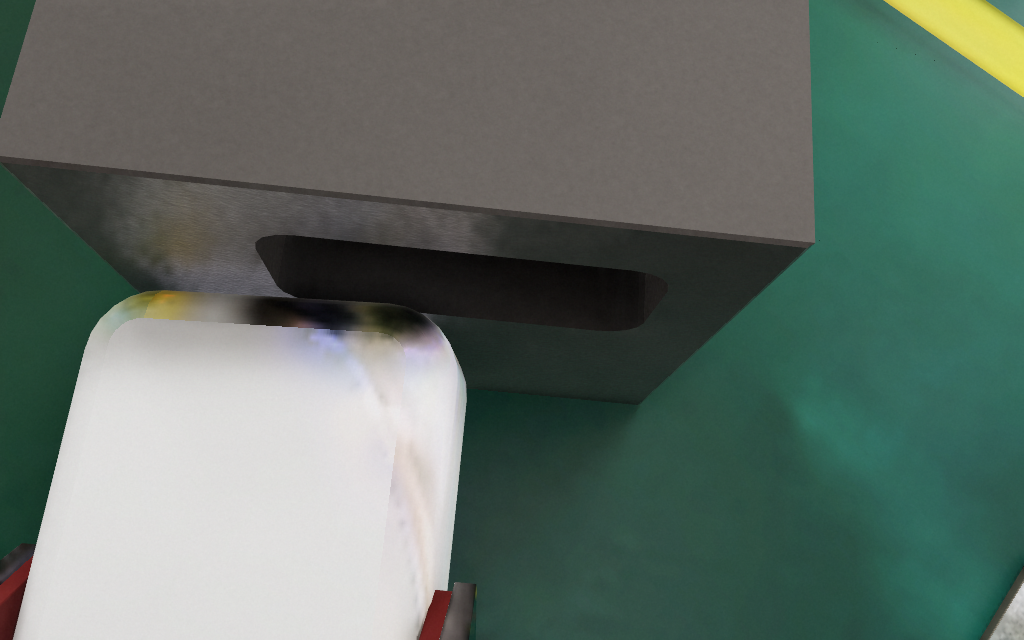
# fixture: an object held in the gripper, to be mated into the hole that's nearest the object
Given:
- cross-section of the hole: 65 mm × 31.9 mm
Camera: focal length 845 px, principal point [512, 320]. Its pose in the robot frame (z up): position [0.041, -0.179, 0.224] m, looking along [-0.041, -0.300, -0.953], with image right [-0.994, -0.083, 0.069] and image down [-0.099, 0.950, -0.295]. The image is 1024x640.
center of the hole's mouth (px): [462, 288]
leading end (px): [295, 314]
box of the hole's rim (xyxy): [244, 230, 679, 334]
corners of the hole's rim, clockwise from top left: [244, 230], [679, 275], [635, 334], [284, 299]
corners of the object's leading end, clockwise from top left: [128, 282], [422, 299], [443, 342], [190, 326]
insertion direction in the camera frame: [0.08, -0.95, 0.30]
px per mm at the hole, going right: 6.0
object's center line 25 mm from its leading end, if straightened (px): [272, 450]
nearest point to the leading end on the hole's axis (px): [461, 303]
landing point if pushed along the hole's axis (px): [297, 300]

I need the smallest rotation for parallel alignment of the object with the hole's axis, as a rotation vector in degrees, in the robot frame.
[0, 0, 0]

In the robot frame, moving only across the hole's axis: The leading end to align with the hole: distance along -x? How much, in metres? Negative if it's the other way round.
0.030

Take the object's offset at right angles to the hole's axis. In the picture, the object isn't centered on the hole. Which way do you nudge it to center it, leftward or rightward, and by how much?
Rightward, 28 mm

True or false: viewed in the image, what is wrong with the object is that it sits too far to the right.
False

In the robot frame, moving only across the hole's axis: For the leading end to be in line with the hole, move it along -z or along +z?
+z

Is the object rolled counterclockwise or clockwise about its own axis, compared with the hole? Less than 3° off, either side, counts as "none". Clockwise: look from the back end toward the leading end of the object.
counterclockwise

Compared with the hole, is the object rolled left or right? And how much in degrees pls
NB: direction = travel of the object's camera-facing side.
8° left

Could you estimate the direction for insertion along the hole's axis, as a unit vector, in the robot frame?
[0.00, -1.00, 0.00]

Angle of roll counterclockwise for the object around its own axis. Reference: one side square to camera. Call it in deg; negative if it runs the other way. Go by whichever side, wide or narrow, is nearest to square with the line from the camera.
20

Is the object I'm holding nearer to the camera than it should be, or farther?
It's farther than it should be.

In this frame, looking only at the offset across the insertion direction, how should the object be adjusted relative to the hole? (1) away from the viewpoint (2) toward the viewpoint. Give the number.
2
